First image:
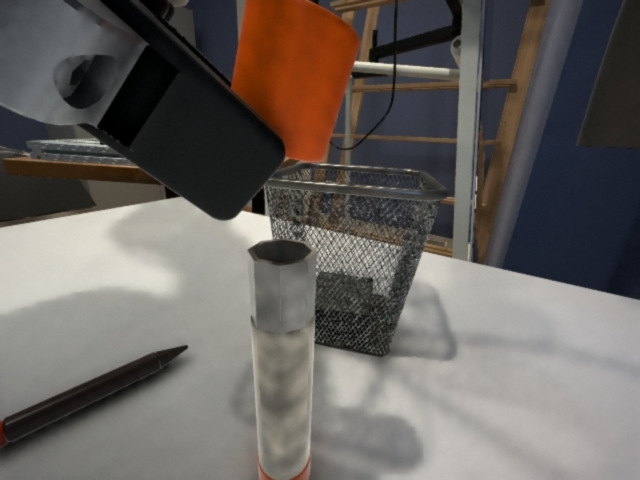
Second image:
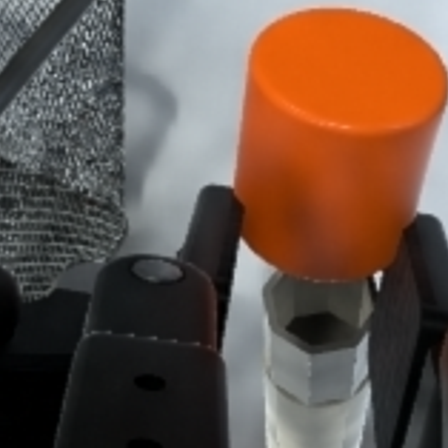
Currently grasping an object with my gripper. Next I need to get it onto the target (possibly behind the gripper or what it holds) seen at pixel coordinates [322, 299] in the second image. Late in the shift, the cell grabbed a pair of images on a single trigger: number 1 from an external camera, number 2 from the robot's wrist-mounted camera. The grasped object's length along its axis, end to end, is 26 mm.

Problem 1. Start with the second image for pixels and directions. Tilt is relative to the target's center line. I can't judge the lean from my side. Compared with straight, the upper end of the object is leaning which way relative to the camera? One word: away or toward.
away
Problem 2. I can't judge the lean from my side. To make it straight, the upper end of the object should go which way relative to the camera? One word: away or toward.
toward
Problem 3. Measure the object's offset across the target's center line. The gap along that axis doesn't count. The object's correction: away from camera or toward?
Away from the camera.
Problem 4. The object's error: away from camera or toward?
Toward the camera.
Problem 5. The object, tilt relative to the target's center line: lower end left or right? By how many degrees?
7° left
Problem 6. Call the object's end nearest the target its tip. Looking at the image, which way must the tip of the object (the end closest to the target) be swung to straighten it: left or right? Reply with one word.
right
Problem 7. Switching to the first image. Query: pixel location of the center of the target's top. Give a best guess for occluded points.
[282, 250]
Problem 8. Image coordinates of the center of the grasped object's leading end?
[275, 146]
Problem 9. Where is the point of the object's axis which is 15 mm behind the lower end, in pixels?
[292, 79]
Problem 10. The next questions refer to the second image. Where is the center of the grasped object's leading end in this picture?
[320, 218]
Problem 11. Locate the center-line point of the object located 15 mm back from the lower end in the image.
[337, 134]
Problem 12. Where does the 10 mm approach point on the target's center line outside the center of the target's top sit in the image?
[323, 269]
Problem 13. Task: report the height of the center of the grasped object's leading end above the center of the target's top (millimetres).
27
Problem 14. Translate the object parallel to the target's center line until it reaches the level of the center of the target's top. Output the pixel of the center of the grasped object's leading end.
[318, 308]
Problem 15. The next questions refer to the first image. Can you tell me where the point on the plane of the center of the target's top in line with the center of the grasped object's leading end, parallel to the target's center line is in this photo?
[276, 249]
